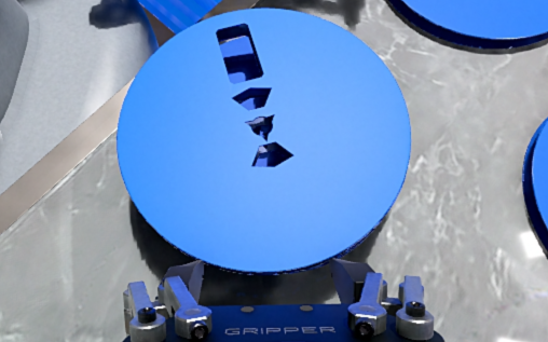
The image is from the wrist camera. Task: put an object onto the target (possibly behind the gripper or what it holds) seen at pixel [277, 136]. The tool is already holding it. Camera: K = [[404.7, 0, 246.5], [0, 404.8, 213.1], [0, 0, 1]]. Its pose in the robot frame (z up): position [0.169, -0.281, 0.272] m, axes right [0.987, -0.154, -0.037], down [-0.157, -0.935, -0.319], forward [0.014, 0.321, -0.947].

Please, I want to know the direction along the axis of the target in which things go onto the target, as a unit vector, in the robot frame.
[0.00, 0.00, -1.00]
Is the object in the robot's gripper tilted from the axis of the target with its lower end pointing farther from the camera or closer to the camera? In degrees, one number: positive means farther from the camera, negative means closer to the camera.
1
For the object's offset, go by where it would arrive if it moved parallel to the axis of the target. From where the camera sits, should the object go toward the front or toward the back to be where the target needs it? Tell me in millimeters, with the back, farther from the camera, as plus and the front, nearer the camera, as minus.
+10.9 mm
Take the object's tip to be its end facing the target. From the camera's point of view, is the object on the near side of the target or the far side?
The near side.
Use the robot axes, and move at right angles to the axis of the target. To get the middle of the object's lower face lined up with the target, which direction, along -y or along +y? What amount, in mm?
+y, 8.6 mm
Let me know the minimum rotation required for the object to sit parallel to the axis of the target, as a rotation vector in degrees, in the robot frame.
[-1, 0, 0]
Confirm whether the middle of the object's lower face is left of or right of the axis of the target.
left
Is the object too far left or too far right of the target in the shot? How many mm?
Left, 10.5 mm
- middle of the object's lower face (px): (261,135)
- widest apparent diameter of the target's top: 261 px
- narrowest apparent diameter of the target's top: 231 px
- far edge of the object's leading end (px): (266,20)
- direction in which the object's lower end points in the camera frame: [0.04, 0.29, 0.95]
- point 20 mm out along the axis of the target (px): (278,120)
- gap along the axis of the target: 19.8 mm
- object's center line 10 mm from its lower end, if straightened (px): (261,127)
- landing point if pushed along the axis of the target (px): (262,149)
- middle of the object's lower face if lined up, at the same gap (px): (278,120)
